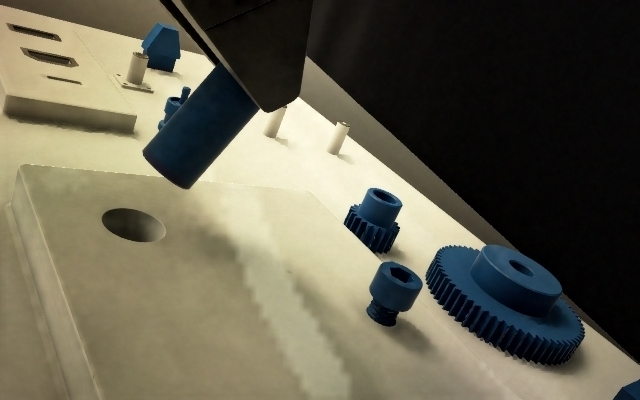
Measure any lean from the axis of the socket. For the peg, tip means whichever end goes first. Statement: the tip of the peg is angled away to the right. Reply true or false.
false
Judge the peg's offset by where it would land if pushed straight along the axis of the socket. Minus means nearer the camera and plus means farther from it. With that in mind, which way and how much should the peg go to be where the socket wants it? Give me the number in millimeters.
-4.4 mm
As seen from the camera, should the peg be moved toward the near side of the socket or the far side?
near
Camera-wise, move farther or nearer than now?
Nearer
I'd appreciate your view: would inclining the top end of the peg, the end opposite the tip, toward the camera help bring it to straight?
Yes
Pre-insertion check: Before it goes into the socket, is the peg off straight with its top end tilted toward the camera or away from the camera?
Its top end is tilted 12° away from the camera.
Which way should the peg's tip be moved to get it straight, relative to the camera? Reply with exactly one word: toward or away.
away
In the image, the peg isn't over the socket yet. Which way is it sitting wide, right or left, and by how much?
Right, 3.6 mm
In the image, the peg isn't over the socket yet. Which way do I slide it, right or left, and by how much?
Left, 3.6 mm
